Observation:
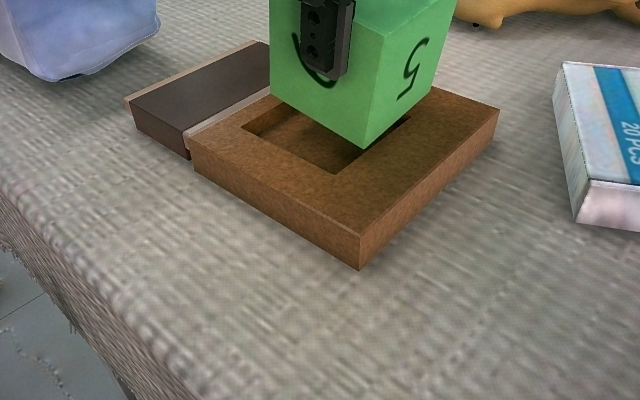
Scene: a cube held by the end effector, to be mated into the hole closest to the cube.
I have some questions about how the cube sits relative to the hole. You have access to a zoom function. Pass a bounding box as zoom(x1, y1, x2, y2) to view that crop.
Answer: zoom(220, 0, 580, 360)
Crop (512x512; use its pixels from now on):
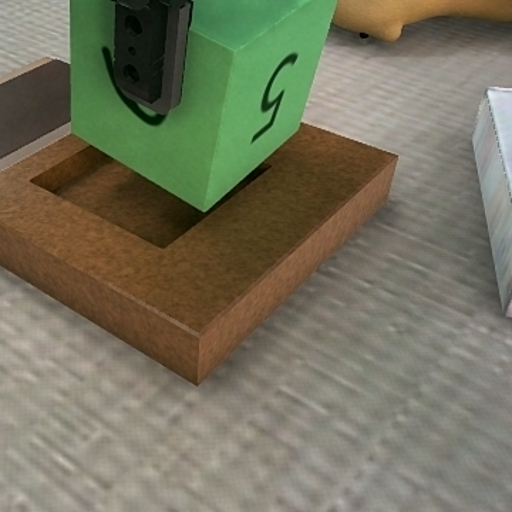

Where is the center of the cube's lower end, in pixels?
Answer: (186, 132)

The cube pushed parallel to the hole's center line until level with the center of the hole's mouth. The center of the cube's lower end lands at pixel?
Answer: (185, 158)

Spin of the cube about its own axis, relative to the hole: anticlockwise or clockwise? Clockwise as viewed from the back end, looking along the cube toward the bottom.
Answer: anticlockwise

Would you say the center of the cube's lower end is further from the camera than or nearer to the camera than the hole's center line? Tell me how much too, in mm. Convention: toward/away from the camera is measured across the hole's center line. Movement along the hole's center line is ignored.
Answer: further, 11.2 mm

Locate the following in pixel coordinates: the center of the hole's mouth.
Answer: (151, 173)

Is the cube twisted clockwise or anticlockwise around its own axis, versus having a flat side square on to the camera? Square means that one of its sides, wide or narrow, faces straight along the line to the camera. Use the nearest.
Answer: clockwise

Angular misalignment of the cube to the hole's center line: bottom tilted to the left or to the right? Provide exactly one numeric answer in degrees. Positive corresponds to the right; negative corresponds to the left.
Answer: -5.4

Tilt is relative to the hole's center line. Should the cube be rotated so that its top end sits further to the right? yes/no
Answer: no

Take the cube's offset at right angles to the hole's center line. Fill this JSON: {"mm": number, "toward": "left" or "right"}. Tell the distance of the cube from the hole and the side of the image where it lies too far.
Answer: {"mm": 13.9, "toward": "right"}

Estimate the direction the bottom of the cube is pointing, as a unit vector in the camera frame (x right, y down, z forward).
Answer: [-0.07, 0.63, 0.77]

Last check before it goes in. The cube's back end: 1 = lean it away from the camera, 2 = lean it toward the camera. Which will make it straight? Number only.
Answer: 1

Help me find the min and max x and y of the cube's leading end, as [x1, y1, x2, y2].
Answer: [69, 65, 298, 214]

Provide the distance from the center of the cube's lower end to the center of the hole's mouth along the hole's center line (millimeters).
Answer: 12.2 mm

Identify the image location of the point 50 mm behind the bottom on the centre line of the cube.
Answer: (203, 15)

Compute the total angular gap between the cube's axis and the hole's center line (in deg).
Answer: 10.6°
